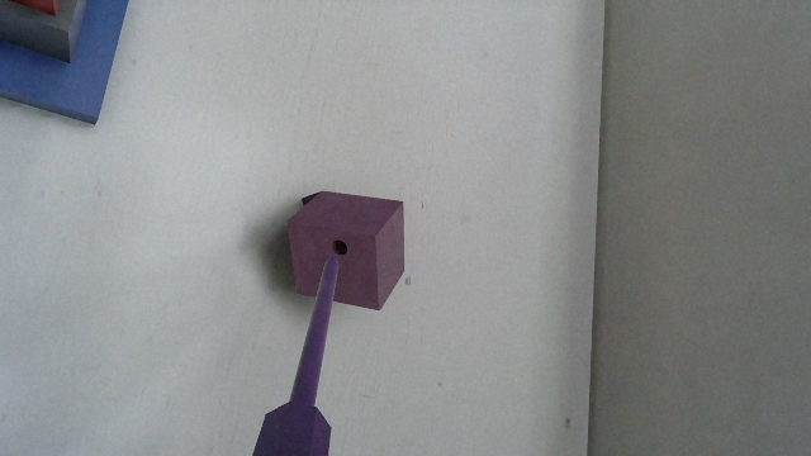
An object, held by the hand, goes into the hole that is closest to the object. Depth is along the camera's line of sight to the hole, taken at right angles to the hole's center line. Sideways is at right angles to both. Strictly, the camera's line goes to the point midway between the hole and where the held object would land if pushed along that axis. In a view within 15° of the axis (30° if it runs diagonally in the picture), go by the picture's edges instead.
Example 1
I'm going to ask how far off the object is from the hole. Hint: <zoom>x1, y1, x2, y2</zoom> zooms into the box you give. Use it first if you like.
<zoom>260, 180, 390, 310</zoom>
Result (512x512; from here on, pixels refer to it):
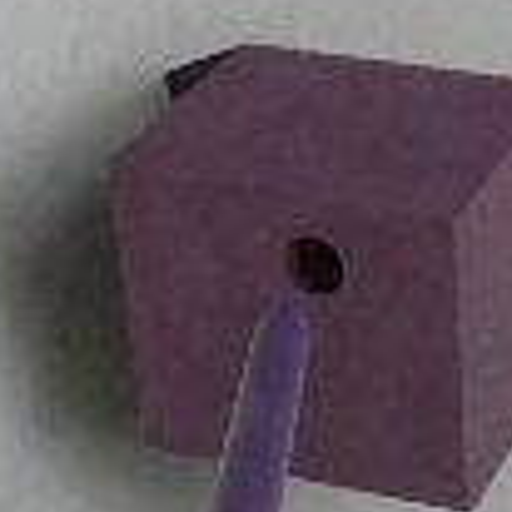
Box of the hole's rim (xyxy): [281, 235, 344, 296]
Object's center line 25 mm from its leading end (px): (274, 374)
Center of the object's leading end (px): (290, 298)
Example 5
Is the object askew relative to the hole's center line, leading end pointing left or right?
Left
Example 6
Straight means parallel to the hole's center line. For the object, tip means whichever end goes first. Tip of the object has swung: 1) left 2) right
1
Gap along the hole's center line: 12.4 mm
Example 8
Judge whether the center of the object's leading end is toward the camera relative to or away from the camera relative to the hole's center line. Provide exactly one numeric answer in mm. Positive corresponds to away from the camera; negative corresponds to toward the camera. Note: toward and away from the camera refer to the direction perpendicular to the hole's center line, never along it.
-4.5
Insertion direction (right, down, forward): [0.32, -0.45, 0.84]
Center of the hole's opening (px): (312, 266)
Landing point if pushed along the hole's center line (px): (335, 247)
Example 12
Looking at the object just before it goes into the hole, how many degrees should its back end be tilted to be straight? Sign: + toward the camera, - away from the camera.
-25°
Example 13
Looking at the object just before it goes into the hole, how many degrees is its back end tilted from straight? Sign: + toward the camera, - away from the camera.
+25°
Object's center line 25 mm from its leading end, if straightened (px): (184, 418)
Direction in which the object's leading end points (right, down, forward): [-0.07, -0.25, 0.97]
